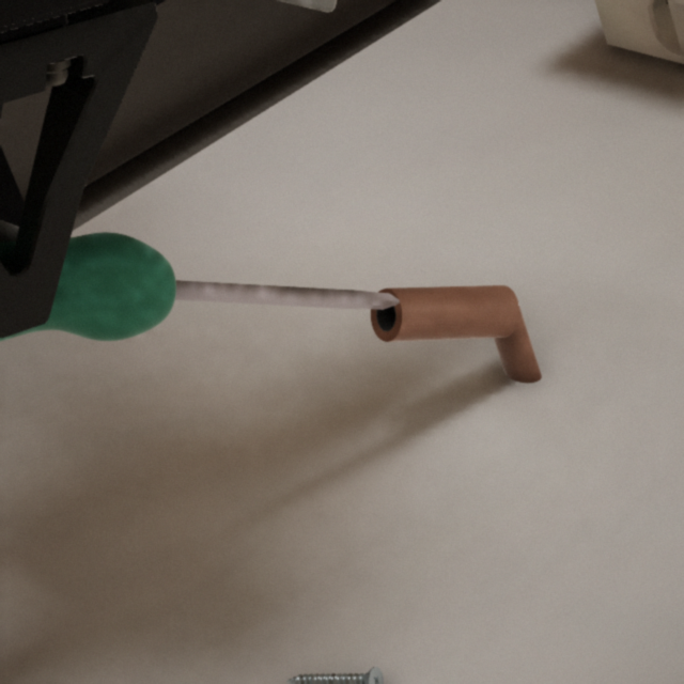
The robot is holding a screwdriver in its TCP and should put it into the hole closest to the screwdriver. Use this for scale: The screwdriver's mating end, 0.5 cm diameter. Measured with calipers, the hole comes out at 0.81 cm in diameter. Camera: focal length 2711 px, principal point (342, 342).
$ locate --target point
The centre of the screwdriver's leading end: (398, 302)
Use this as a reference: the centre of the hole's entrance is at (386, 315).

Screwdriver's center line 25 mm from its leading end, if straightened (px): (320, 304)
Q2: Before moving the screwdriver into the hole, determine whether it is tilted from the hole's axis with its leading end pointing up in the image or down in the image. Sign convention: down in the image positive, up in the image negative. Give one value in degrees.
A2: 3.4
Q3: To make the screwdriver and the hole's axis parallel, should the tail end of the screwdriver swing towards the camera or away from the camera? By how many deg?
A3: 2.2° away
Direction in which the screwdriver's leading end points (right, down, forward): [0.79, 0.03, 0.62]
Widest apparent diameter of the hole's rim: 30 px
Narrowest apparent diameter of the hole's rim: 18 px
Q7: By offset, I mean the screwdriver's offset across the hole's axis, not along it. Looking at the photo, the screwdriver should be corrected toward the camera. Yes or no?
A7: No
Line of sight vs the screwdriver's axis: 50.7°
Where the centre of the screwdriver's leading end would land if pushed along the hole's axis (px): (404, 301)
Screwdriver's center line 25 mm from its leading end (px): (322, 298)
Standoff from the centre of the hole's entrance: 2 mm
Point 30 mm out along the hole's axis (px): (293, 318)
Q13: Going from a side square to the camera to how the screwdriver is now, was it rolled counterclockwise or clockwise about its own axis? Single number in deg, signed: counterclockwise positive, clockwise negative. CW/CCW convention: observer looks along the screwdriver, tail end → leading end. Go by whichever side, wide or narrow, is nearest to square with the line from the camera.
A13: 18.2
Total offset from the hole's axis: 9 mm
